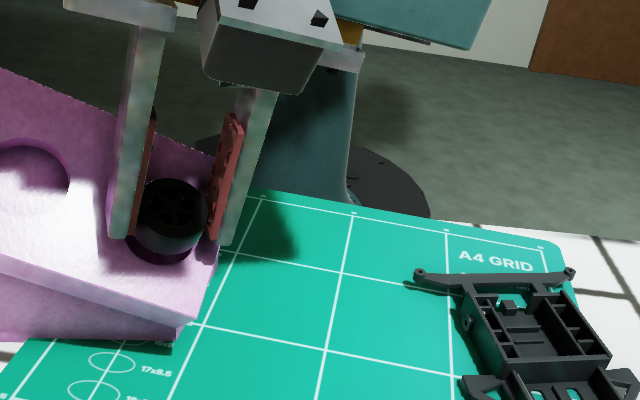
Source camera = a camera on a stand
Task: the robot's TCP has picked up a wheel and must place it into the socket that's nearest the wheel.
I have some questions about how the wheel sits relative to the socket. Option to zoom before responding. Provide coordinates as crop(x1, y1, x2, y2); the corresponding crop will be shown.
crop(100, 170, 230, 300)
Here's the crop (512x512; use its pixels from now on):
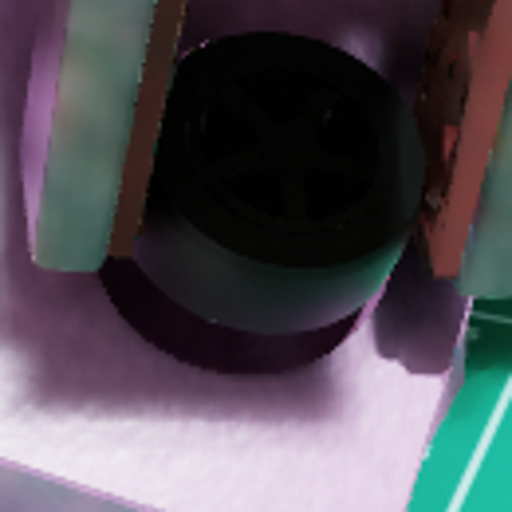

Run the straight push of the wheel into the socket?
No. Tilt the wheel's back end 16.4 degrees toward the bottom of the picture, pivoting on its leading end. Then guide it straight in.

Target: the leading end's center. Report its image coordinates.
(258, 214)

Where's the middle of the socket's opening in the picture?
(246, 225)

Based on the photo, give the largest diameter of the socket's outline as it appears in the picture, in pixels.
310 px

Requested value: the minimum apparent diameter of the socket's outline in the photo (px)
291 px

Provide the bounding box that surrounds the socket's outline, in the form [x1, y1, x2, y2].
[88, 80, 395, 375]

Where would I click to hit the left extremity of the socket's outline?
(88, 207)

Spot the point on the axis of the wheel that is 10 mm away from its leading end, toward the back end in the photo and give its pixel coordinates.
(286, 153)

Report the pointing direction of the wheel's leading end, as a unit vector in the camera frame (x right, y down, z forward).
[-0.42, 0.54, 0.73]

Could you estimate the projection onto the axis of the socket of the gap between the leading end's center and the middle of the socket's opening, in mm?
3.7 mm

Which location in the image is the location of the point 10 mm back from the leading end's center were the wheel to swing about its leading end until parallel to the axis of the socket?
(284, 184)

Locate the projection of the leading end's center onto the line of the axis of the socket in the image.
(255, 215)

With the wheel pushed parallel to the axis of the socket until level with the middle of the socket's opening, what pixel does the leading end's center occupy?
(249, 224)
